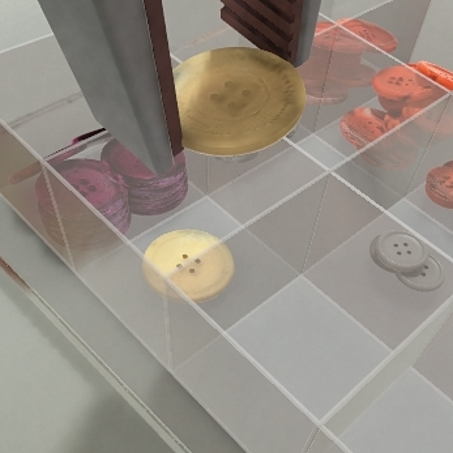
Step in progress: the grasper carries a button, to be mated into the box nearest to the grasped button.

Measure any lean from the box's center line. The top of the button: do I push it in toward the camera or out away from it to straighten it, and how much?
Out away from the camera, 4 degrees
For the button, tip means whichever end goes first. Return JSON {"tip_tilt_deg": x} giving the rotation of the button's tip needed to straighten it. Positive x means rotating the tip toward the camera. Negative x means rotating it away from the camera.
{"tip_tilt_deg": 4}
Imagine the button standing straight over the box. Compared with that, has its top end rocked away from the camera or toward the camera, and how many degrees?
Toward the camera, 4 degrees.
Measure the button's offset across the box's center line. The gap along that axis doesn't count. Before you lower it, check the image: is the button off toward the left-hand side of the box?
No
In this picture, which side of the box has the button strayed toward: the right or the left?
It has strayed toward the right.
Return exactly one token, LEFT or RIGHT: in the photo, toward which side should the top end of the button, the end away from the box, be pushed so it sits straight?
RIGHT
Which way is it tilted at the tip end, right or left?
right
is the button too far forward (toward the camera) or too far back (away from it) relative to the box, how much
too far forward, 14 mm
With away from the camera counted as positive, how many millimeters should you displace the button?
14 mm
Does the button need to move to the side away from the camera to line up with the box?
Yes
